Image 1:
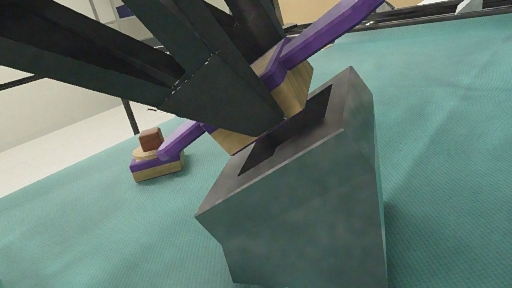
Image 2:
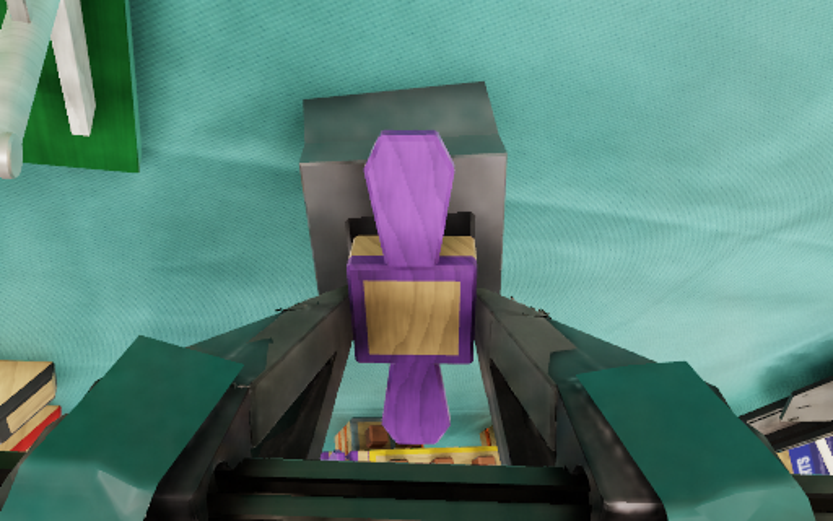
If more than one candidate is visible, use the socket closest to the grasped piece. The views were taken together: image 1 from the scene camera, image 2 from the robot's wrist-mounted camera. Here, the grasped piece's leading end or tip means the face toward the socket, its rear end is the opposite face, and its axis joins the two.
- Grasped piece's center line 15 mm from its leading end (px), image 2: (412, 317)
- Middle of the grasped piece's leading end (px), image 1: (274, 112)
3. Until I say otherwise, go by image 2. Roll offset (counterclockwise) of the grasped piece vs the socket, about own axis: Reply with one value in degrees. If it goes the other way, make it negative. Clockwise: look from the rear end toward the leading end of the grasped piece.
-1
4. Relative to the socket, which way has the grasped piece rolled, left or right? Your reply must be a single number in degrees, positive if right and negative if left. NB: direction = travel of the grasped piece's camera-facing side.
1
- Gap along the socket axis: 6.9 mm
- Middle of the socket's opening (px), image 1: (286, 128)
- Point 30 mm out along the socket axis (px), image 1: (230, 60)
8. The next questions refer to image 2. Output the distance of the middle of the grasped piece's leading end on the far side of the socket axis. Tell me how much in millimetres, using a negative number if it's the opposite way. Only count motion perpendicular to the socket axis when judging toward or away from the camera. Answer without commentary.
0.1
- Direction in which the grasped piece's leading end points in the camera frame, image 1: [0.65, 0.70, 0.30]
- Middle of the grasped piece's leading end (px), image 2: (415, 283)
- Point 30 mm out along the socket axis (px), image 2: (417, 337)
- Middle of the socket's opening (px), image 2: (412, 269)
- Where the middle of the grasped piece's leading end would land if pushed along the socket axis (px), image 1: (287, 127)
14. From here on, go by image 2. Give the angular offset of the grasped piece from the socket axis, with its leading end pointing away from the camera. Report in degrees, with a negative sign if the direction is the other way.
-1
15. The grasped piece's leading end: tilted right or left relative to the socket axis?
Right
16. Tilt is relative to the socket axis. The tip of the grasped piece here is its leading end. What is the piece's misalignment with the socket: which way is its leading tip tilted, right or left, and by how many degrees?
Right, 5 degrees
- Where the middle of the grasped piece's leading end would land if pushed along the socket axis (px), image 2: (414, 269)
